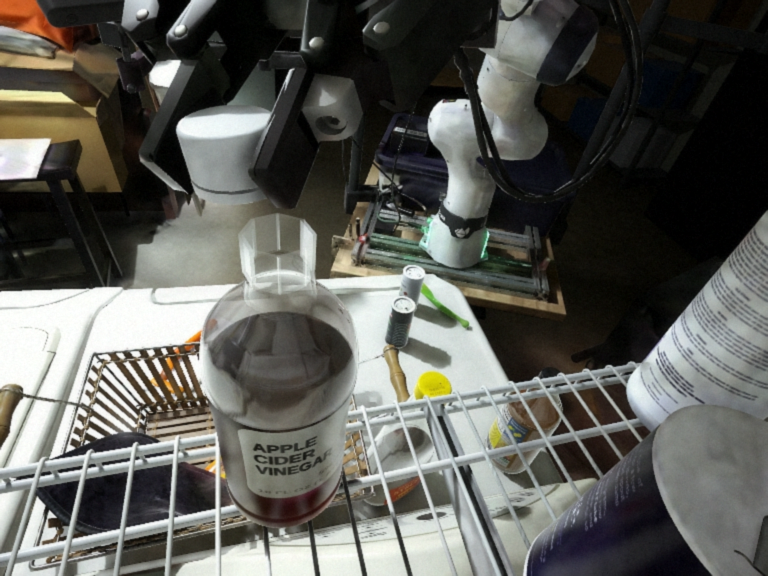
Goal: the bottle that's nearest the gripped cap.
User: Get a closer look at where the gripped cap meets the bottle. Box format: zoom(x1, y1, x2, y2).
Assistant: zoom(130, 70, 360, 300)
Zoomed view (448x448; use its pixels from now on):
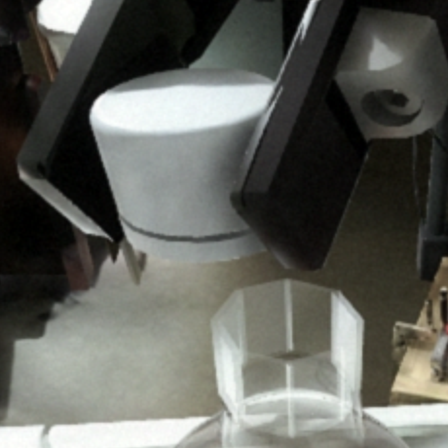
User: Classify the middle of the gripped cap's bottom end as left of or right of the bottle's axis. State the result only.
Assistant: Left
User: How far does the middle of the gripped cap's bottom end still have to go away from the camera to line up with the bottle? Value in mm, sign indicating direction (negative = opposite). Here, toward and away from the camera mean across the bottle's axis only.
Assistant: -9.2
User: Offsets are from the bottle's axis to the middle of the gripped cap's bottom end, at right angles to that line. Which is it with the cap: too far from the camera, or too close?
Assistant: Too far from the camera, 9.2 mm.
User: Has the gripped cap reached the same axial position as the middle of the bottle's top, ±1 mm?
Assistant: No
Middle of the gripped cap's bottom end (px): [219, 217]
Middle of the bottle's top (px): [288, 318]
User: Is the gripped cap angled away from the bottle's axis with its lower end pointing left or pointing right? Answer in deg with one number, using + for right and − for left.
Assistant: 6.2
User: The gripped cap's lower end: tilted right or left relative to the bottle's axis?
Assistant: Right
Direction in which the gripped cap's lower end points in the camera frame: [-0.01, 0.76, 0.65]
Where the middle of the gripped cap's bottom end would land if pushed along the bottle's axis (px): [226, 291]
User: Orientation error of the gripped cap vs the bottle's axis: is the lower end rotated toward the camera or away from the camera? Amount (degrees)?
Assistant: 3.1° toward
